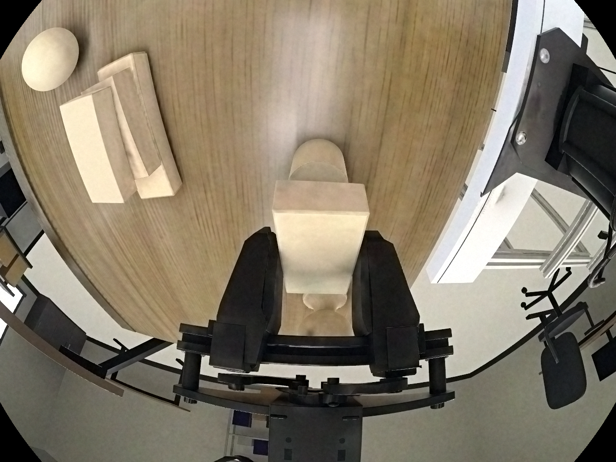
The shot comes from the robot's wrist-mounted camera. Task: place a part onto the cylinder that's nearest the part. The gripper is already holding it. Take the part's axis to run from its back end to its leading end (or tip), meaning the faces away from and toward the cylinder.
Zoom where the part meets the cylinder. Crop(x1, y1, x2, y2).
crop(240, 120, 420, 300)
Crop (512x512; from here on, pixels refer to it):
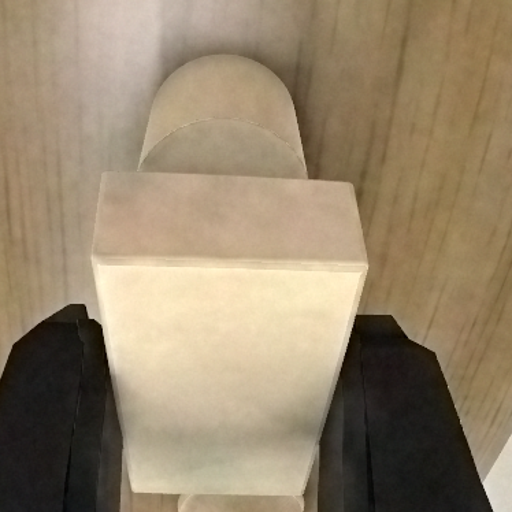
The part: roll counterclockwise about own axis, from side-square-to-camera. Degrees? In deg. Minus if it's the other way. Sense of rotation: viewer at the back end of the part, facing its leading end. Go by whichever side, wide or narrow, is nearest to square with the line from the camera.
-1
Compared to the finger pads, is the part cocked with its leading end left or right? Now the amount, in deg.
0°
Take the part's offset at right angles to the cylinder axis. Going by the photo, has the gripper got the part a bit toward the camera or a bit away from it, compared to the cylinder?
A bit away from the camera, 10 mm.
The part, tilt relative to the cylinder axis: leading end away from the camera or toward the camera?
toward
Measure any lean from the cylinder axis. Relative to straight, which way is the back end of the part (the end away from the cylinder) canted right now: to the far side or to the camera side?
Far side
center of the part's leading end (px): (223, 327)
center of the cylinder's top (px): (221, 199)
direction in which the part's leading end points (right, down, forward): [0.03, -0.79, 0.62]
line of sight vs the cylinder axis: 32°
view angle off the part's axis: 53°
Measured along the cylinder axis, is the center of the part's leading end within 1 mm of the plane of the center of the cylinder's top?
no
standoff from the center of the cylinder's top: 20 mm
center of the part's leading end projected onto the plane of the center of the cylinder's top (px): (223, 249)
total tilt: 11°
